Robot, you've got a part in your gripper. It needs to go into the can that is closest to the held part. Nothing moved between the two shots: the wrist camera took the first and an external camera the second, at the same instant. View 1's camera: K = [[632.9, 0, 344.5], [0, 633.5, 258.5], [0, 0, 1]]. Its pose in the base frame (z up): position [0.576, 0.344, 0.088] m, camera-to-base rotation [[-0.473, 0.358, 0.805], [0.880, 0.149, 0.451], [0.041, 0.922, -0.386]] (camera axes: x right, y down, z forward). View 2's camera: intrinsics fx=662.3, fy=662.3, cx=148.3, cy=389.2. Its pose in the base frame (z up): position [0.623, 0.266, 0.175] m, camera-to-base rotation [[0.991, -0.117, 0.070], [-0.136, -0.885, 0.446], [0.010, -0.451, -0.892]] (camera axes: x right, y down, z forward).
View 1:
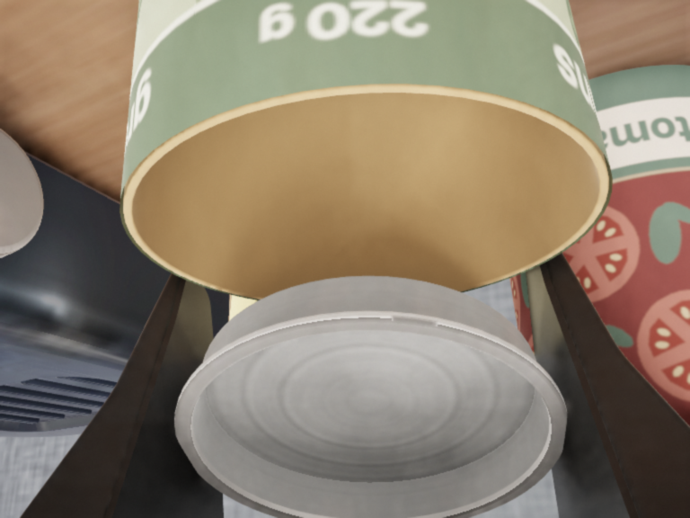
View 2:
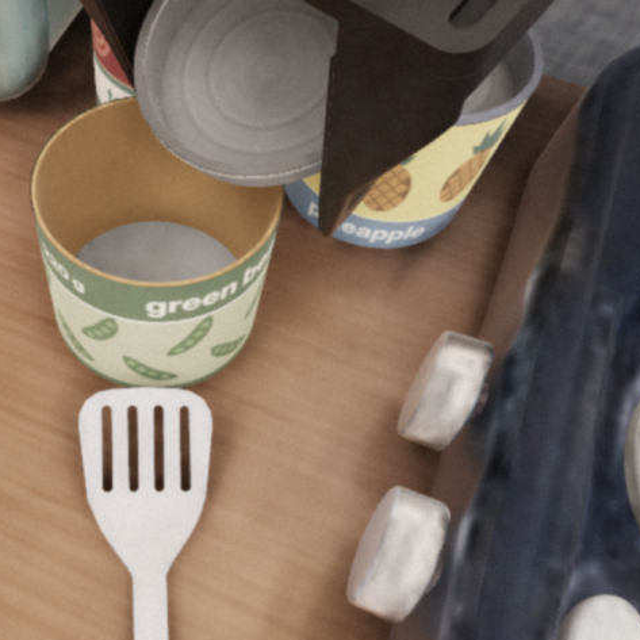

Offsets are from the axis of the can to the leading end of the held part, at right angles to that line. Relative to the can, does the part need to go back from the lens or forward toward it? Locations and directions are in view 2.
Forward toward the lens, 24.7 mm.
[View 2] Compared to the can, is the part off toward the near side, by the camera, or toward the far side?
Toward the far side, 24.7 mm.
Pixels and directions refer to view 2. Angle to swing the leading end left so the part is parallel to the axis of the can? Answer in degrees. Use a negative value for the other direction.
15
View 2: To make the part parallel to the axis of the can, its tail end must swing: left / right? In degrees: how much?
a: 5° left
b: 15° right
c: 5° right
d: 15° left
b
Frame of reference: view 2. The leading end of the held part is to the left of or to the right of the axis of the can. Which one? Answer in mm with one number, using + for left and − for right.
-24.6
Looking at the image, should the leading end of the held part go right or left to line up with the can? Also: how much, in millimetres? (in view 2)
Left, 24.6 mm
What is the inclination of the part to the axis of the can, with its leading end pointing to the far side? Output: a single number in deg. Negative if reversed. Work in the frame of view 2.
20
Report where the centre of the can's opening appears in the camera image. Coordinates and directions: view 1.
(364, 232)
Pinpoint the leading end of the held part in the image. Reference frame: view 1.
(368, 392)
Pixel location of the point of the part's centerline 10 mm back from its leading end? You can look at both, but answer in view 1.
(368, 442)
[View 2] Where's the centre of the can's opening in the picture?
(157, 182)
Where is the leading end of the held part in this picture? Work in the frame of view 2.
(271, 73)
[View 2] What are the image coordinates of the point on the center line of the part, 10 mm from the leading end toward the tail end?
(267, 46)
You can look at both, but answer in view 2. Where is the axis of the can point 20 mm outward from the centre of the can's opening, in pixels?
(159, 116)
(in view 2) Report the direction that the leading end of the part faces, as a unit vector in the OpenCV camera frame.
[0.29, 0.15, 0.95]
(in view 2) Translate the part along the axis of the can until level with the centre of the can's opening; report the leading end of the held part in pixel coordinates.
(261, 122)
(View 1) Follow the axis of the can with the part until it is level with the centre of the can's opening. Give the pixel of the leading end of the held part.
(364, 311)
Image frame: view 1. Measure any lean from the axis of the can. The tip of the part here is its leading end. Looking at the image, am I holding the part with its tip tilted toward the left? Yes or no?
No
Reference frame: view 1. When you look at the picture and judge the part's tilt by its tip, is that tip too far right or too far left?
The tip is too far right.
